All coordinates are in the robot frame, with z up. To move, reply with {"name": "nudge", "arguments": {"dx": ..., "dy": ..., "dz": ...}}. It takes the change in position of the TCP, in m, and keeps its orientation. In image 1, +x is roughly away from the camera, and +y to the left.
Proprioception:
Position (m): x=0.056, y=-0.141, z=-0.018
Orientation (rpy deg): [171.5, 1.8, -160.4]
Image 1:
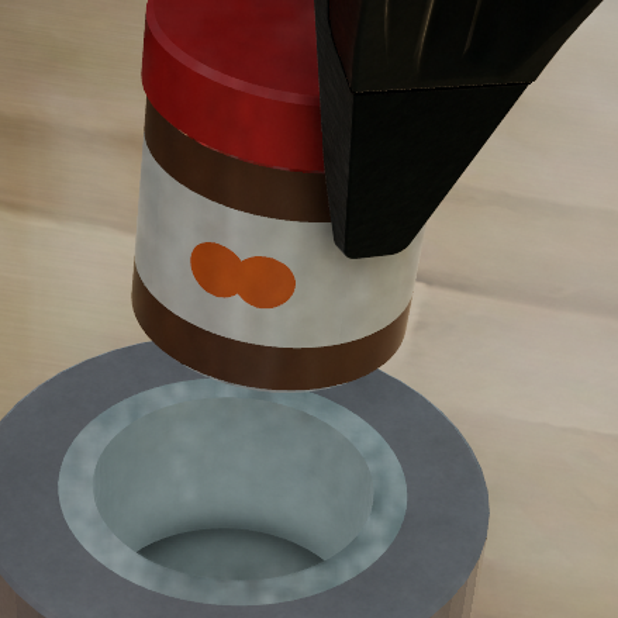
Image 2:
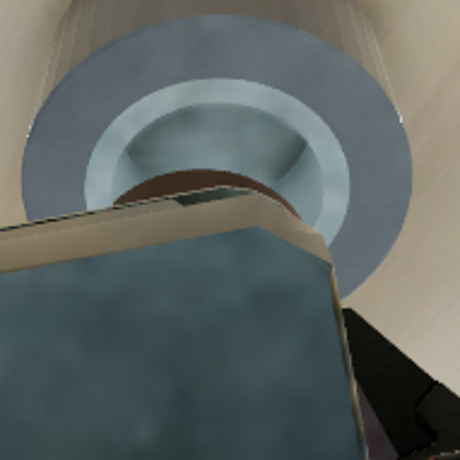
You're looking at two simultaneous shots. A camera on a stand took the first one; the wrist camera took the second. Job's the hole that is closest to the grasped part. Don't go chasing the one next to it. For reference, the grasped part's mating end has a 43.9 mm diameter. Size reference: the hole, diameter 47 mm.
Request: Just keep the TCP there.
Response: {"name": "nudge", "arguments": {"dx": 0.000, "dy": 0.000, "dz": 0.000}}
